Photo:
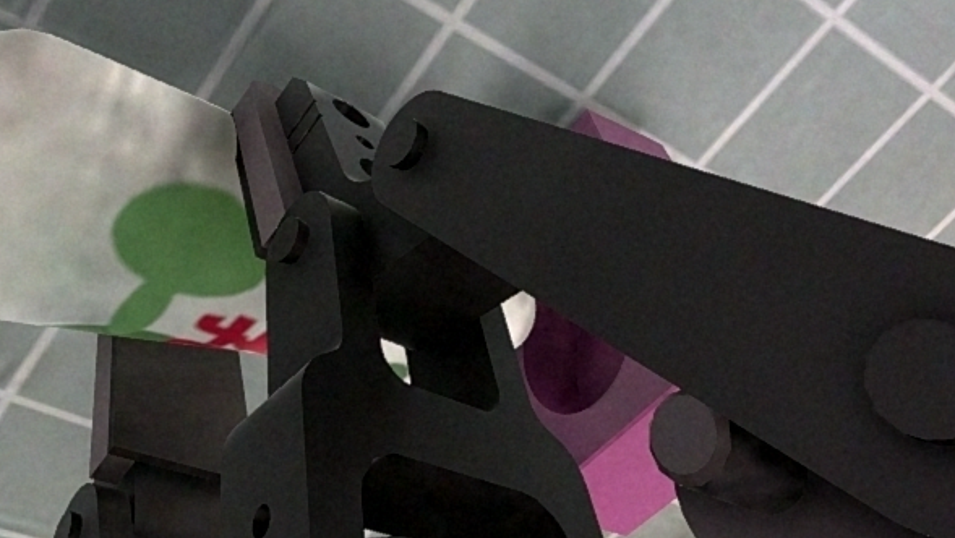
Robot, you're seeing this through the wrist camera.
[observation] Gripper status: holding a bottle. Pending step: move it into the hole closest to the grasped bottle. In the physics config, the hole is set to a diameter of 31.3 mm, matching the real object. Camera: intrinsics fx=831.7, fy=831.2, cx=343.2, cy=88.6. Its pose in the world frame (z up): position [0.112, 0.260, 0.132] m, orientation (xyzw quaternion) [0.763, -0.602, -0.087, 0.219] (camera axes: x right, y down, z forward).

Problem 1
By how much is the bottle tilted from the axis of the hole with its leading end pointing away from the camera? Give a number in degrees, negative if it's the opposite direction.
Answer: +17
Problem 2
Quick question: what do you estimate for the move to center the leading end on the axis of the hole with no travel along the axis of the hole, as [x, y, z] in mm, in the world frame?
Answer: [7.4, -1.7, 10.9]
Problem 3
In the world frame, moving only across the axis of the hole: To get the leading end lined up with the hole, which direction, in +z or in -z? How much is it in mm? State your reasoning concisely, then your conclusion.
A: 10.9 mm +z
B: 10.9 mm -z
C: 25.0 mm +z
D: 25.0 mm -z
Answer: Move down in the image ≈ -0.8 mm, along [-0.83, 0.19, 0.52]
Move away from the camera ≈ -13.3 mm, along [-0.51, 0.12, -0.85]
z: -0.8 × 0.52 + -13.3 × -0.85 = 10.9 mm
So: A
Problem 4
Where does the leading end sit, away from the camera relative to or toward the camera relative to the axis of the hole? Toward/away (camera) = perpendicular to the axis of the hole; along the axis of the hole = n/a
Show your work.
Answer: Leading end at (504, 311), hole at (573, 331)
Gap along the axis ≈ 7.6 mm
Pushed straight in, it lands at (533, 321)
Its miss has a component of 41.0 px away from the camera
Scale that way ≈ 3.08 px/mm
Offset = 41.0 / 3.08 = 13.3 mm
So: Away
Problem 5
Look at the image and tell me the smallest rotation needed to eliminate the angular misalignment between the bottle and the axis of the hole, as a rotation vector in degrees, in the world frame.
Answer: [-15, 4, 7]
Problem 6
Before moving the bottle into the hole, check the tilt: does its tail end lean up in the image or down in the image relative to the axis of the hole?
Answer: Down
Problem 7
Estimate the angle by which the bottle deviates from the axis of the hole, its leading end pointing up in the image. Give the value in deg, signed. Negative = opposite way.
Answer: +2
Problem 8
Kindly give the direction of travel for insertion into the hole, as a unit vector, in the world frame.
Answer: [-0.23, -0.97, 0.00]
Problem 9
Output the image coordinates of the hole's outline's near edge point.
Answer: (626, 350)
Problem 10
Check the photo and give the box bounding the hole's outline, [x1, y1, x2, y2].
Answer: [522, 255, 631, 414]
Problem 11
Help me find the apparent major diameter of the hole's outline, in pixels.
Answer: 162
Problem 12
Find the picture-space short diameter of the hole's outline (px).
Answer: 104
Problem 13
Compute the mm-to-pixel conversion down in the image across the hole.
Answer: 5.2
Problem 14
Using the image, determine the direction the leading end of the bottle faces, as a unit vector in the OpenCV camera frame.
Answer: [0.74, 0.33, 0.58]
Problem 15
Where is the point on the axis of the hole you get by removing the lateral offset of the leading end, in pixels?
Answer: (542, 320)
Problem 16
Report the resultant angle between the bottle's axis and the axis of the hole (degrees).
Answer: 17
